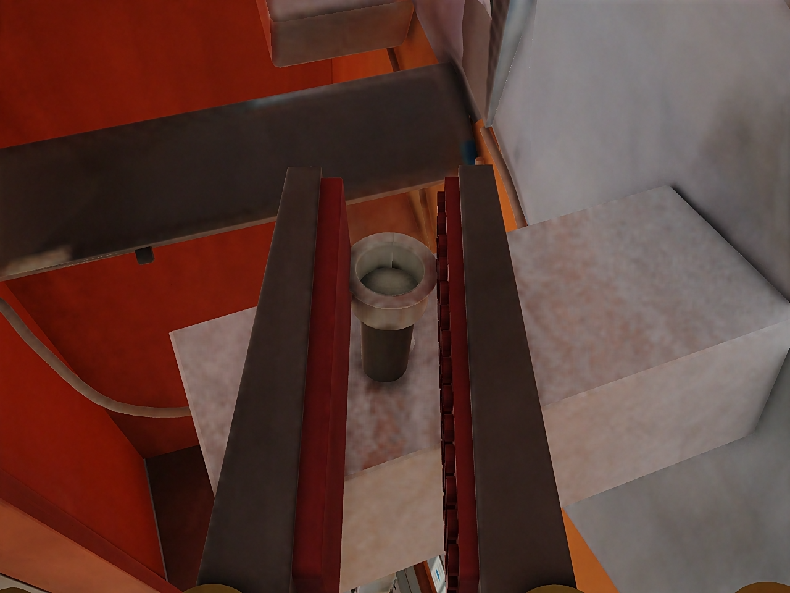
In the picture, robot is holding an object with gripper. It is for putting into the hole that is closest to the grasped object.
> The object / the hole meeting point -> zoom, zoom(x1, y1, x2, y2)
zoom(190, 160, 510, 480)
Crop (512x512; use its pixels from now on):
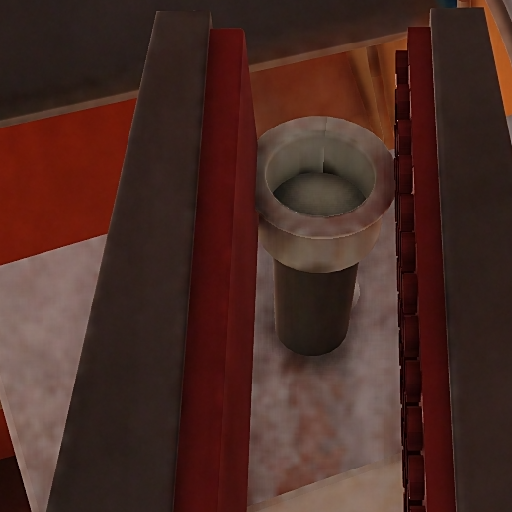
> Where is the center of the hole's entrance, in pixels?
(315, 291)
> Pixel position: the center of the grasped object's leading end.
(311, 327)
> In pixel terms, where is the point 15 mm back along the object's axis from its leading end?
(316, 248)
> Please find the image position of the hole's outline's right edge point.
(359, 288)
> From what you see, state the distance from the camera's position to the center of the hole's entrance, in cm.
15.8 cm
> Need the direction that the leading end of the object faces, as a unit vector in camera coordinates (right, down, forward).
[-0.04, 0.61, 0.79]
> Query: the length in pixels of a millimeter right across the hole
8.6
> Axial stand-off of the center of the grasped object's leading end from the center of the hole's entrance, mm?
1.6 mm
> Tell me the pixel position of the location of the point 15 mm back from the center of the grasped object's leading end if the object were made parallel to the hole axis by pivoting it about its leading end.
(304, 234)
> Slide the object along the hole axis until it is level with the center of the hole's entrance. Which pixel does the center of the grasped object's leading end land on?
(311, 337)
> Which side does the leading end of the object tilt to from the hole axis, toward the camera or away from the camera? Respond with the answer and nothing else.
Away
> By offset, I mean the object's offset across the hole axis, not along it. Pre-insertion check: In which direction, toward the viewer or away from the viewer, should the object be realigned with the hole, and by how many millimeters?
Away from the viewer, 6.8 mm
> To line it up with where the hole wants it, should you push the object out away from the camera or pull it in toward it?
Push out
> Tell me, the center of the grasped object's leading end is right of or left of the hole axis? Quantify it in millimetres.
0.8 mm left
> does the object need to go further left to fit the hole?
no
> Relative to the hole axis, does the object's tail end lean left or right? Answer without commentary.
Right
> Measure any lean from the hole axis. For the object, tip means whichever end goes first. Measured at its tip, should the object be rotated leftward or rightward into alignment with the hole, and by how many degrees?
Rightward, 4°
